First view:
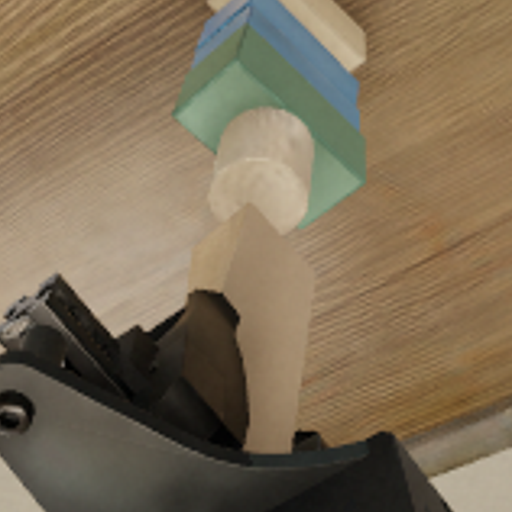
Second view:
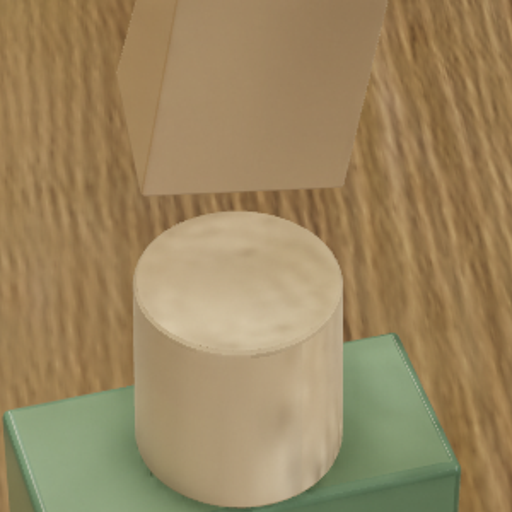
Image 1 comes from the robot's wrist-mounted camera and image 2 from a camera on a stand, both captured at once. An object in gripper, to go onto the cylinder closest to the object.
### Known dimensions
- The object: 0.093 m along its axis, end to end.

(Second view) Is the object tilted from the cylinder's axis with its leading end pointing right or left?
left

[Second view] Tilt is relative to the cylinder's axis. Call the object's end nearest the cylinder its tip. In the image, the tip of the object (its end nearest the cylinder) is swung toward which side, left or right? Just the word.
left

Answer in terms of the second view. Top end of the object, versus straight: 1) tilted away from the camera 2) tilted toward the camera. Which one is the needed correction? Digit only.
1

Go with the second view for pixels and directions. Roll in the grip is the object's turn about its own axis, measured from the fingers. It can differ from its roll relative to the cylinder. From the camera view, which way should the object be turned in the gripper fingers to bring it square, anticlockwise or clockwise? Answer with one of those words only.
clockwise

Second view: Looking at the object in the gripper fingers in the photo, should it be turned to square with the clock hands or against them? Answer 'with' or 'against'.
with

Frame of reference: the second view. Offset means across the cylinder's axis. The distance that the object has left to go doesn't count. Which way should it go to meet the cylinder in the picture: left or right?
Right

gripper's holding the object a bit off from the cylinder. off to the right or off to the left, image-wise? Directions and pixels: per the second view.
to the left

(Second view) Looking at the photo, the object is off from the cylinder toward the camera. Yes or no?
Yes

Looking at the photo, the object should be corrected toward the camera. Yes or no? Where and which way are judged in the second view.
No
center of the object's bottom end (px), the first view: (257, 257)
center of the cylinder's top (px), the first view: (258, 201)
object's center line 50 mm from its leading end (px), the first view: (246, 354)
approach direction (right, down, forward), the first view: [0.06, -0.62, 0.79]
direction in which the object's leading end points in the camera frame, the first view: [0.02, -0.43, 0.90]
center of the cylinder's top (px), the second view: (237, 278)
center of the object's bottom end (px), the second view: (229, 139)
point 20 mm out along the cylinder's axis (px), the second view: (237, 168)
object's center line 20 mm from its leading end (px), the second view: (255, 37)
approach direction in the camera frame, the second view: [0.02, 0.71, 0.71]
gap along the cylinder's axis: 26.8 mm
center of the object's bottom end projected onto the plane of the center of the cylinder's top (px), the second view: (229, 287)
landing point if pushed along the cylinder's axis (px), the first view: (265, 201)
